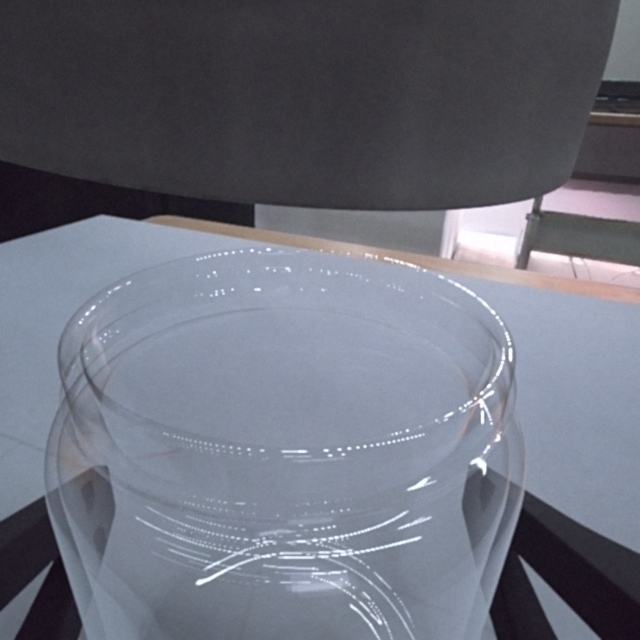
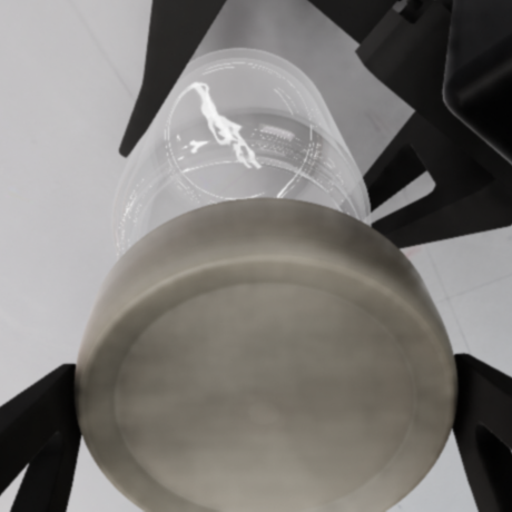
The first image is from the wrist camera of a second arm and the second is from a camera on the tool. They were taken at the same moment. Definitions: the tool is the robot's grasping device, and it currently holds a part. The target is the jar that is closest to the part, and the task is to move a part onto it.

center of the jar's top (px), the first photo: (293, 309)
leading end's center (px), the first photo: (259, 101)
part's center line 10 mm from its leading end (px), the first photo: (264, 19)
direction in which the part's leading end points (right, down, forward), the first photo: [-0.14, 0.83, 0.53]
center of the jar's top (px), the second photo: (241, 272)
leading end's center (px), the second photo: (260, 361)
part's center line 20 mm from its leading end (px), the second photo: (264, 422)
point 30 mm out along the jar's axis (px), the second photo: (242, 345)
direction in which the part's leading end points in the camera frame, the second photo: [0.02, -0.42, 0.91]
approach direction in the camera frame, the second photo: [0.01, -0.55, 0.84]
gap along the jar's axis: 3.23 cm
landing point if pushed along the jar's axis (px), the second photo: (256, 280)
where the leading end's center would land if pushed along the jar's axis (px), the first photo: (262, 309)

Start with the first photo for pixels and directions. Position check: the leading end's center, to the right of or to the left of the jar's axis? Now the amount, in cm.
left, 0.54 cm

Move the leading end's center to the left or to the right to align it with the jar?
right

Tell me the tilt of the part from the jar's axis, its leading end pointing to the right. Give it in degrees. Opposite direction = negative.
-5

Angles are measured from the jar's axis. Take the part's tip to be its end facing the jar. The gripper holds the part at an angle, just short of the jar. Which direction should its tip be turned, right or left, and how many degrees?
Right, 5 degrees

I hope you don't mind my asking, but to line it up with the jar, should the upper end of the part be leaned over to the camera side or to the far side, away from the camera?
Far side

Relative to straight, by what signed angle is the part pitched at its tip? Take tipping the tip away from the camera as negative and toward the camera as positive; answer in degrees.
-7°
